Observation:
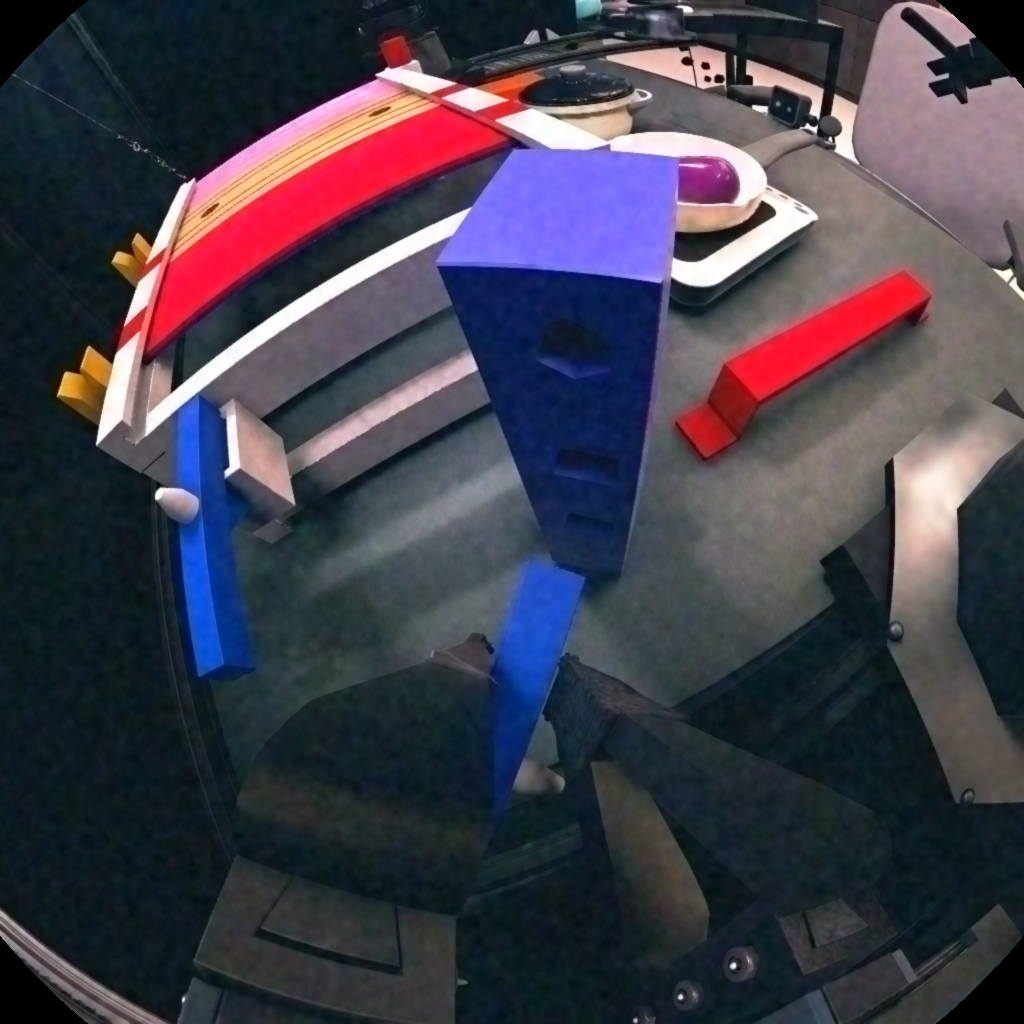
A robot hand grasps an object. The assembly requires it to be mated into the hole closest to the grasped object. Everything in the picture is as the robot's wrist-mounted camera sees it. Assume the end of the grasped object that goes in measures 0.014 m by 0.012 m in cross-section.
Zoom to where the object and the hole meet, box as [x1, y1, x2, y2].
[370, 430, 760, 820]
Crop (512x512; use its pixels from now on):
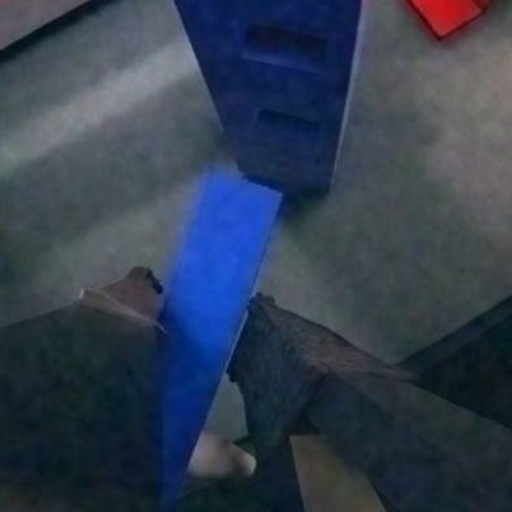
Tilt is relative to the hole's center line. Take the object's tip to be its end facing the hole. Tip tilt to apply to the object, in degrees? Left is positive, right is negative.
+1.8°
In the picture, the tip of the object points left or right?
right
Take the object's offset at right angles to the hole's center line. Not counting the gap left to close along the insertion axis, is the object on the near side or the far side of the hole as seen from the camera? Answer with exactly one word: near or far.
far
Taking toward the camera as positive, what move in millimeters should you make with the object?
10.4 mm
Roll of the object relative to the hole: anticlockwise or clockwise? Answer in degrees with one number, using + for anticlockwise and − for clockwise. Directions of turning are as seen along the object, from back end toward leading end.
-19.4
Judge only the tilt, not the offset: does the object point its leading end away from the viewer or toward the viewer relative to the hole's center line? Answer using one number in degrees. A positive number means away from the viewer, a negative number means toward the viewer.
-6.3
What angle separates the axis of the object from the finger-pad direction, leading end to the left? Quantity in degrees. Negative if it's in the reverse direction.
-2.6
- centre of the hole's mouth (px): (280, 48)
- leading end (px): (242, 182)
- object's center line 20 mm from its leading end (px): (208, 282)
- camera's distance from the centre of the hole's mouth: 11.3 cm
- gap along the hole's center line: 24.1 mm
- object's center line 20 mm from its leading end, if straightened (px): (211, 283)
